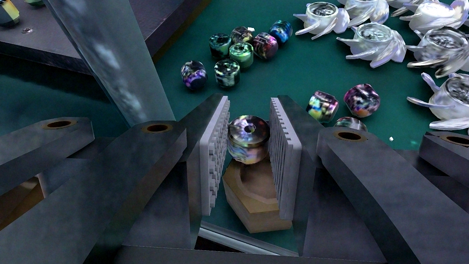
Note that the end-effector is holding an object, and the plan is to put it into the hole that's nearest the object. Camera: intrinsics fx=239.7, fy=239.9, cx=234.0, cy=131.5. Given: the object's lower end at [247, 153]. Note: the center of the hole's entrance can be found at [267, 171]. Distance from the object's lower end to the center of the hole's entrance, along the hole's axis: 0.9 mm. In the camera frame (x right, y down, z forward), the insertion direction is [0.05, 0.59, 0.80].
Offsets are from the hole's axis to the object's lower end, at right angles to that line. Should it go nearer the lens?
Yes
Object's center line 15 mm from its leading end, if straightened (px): [246, 134]

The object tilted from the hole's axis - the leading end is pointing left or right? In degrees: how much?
Left, 3 degrees

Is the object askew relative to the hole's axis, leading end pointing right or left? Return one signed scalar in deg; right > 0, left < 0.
-3
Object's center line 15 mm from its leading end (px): [249, 131]
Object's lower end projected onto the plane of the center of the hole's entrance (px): [247, 154]

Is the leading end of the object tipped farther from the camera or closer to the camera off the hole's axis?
Closer

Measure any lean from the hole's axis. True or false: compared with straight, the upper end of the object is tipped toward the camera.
False
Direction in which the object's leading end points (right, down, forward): [-0.01, 0.68, 0.73]
